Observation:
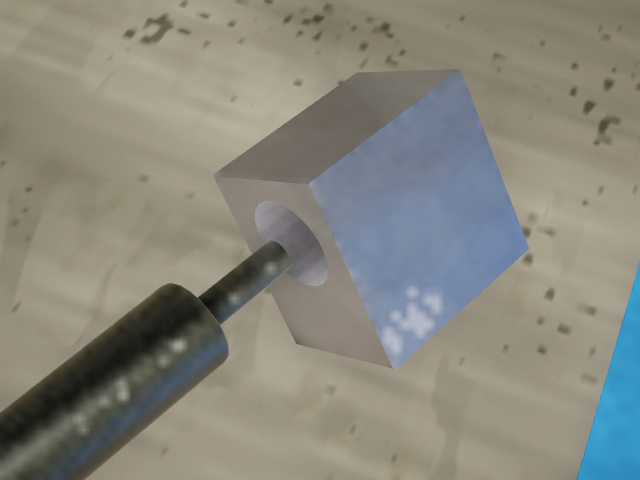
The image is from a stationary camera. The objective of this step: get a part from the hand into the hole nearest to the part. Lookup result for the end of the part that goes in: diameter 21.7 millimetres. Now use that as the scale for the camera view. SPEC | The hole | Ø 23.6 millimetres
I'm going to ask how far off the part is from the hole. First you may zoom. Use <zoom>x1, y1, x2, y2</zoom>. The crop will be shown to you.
<zoom>10, 70, 380, 440</zoom>
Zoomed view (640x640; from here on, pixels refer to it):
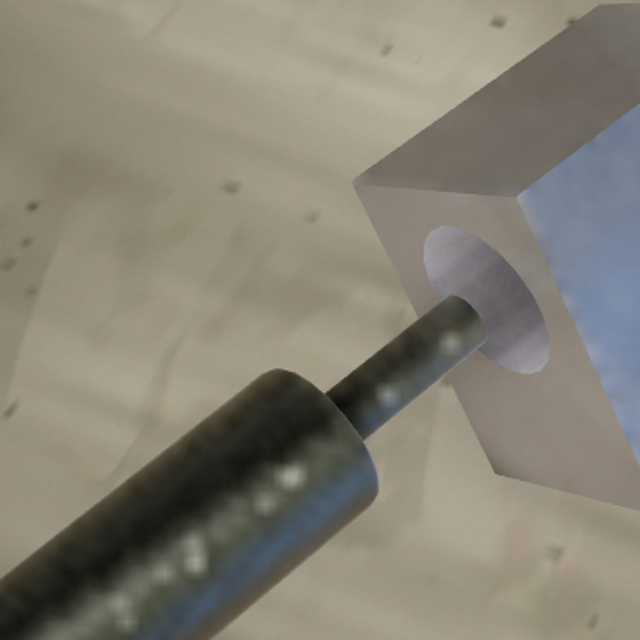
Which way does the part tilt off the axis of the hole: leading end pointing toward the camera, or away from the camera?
toward
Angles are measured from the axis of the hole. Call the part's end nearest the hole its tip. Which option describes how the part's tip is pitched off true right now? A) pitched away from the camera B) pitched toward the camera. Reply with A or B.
B
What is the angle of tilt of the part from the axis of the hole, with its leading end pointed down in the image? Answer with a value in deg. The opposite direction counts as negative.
-1
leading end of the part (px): [467, 317]
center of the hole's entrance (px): [485, 300]
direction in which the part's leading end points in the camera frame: [0.70, -0.57, 0.42]
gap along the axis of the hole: 3.7 mm
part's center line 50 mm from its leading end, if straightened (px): [179, 542]
